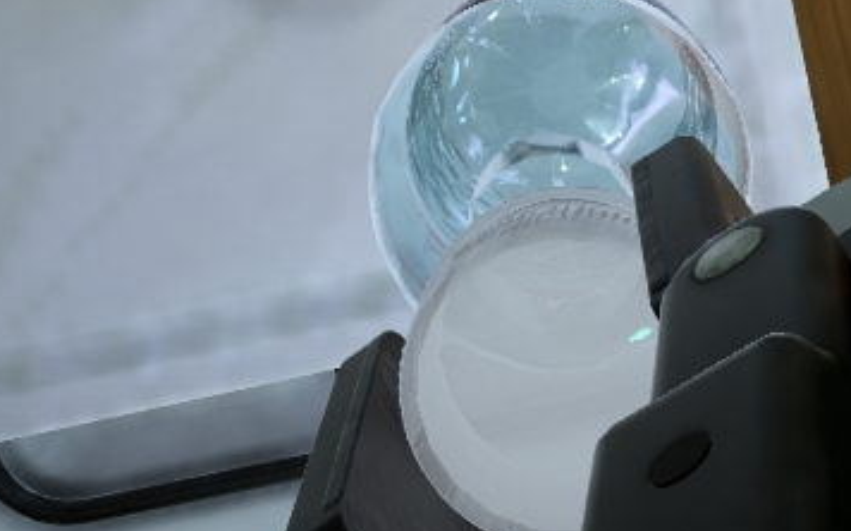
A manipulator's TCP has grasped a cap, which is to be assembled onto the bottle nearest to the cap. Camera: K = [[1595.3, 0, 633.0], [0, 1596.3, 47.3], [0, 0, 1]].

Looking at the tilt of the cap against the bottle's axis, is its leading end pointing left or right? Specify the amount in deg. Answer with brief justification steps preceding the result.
Leading end at (575, 344)
10 mm back along its center line: (567, 376)
If it were straight, that would be at (575, 378)
The difference has a component of 7.4 px left
At about 12.18 px/mm, that's 7.4 / 12.18 = 0.6 mm
Its tail end leans asin(0.6 / 10) = 3° that way, so its leading end points right
Answer: right, 3°
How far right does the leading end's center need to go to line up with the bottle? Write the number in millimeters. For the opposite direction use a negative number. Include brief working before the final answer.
Leading end at (575, 344), bottle at (554, 242)
Gap along the axis ≈ 71.9 mm
Pushed straight on, it lands at (575, 192)
Its miss has a component of 21.5 px right
Scale that way ≈ 7.51 px/mm
Offset = 21.5 / 7.51 = 2.9 mm
Answer: -2.9
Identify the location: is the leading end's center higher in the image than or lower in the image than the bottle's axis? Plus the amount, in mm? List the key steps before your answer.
Leading end at (575, 344), bottle at (554, 242)
Gap along the axis ≈ 71.9 mm
Pushed straight on, it lands at (575, 192)
Its miss has a component of 49.3 px up in the image
Scale that way ≈ 7.39 px/mm
Offset = 49.3 / 7.39 = 6.7 mm
Answer: higher, 6.7 mm
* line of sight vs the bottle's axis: 12°
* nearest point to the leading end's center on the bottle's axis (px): (543, 418)
